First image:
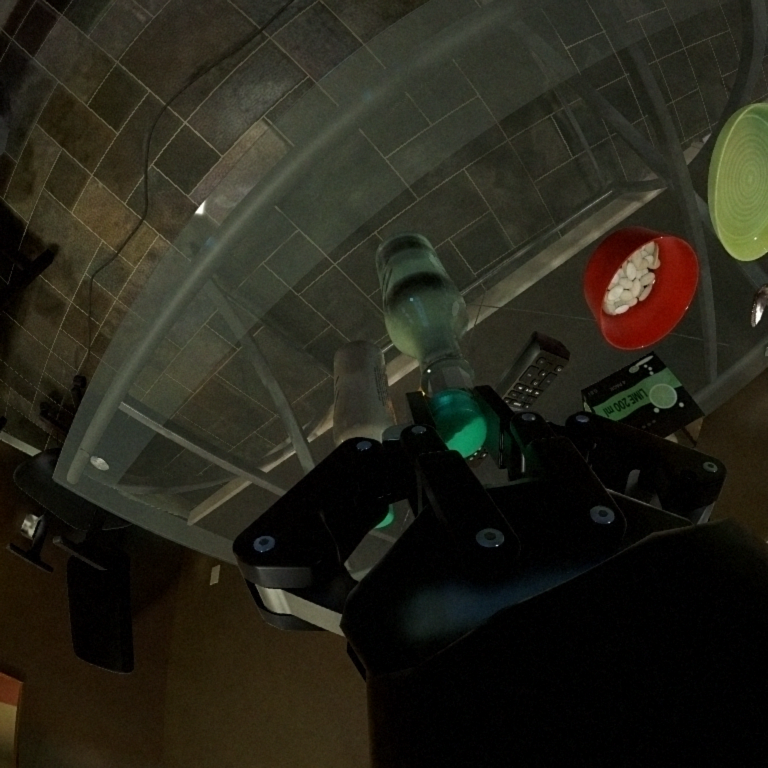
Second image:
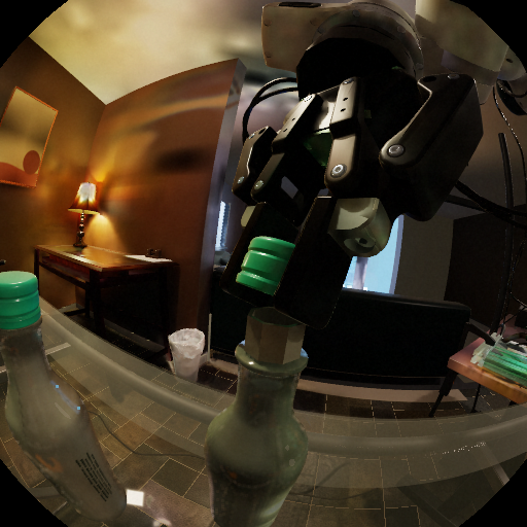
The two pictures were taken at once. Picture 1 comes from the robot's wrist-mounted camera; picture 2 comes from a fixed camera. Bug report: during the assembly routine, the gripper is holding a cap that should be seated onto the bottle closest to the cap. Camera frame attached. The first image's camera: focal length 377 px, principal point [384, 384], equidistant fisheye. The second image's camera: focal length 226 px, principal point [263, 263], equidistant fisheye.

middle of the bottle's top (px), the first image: [454, 402]
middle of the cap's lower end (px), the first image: [450, 415]
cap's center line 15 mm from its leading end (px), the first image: [457, 432]
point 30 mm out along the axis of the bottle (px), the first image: [471, 454]
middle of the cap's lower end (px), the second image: [270, 295]
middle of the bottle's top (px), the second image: [277, 315]
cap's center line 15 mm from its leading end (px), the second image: [285, 254]
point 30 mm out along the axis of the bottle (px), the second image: [289, 227]
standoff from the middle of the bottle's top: 6.5 mm
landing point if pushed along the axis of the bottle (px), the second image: [268, 312]
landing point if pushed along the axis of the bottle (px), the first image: [446, 404]
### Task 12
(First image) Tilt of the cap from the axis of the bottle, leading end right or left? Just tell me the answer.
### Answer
left
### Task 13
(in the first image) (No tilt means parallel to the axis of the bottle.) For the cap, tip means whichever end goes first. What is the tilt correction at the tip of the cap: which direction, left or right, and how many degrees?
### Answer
Right, 4°
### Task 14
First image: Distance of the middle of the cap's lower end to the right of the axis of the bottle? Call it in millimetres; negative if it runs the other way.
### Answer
-3.8
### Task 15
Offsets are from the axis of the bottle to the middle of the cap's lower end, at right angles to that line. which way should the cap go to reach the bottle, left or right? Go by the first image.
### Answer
right
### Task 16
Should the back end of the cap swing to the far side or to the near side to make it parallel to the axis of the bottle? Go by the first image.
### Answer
far side
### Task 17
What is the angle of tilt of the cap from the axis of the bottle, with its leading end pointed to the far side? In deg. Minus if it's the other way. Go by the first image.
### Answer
+18
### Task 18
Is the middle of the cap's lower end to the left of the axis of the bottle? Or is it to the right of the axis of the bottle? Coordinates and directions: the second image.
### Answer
left
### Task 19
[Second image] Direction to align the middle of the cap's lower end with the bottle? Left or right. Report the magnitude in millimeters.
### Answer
right, 3.4 mm
